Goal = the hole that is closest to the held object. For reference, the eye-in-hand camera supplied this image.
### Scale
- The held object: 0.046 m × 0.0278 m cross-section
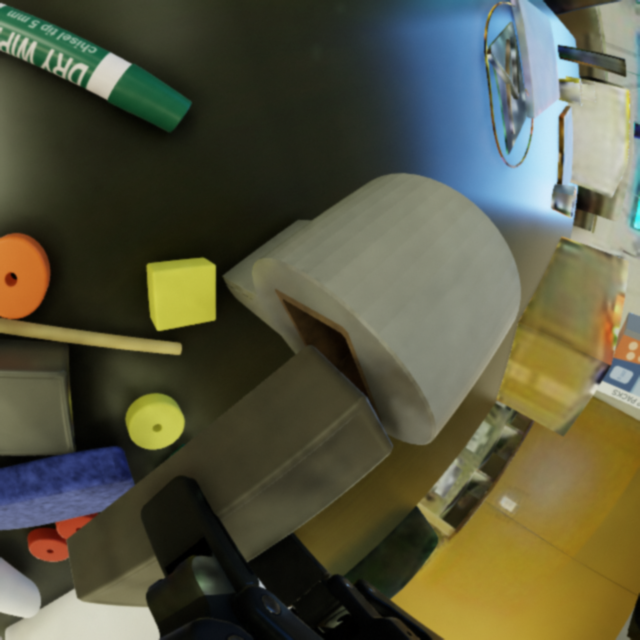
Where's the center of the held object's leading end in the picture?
(357,401)
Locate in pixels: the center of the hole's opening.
(332,362)
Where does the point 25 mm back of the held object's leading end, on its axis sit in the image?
(299,450)
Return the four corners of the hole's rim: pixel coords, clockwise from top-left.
(281,298), (344,334), (376,416), (326,378)
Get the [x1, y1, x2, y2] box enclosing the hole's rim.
[281, 298, 376, 416]
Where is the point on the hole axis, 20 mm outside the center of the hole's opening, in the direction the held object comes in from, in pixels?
(289,403)
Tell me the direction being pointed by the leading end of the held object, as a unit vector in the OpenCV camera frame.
[0.76, -0.62, 0.18]
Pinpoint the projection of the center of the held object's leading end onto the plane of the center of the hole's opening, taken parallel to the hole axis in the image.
(364,393)
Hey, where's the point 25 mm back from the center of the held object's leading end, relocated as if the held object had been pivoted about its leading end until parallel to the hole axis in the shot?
(303,455)
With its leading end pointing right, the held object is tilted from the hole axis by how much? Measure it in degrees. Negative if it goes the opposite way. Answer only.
4
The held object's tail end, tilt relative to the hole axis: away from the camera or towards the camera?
Away
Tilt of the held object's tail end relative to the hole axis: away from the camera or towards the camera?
Away
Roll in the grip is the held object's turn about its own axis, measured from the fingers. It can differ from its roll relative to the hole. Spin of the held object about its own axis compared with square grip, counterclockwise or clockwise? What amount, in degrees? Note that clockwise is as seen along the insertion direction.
1 degree counterclockwise
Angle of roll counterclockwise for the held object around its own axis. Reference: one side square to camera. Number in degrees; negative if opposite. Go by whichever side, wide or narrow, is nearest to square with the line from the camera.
30
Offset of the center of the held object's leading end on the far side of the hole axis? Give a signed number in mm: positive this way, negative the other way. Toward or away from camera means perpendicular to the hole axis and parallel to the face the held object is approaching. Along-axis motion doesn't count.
0.2
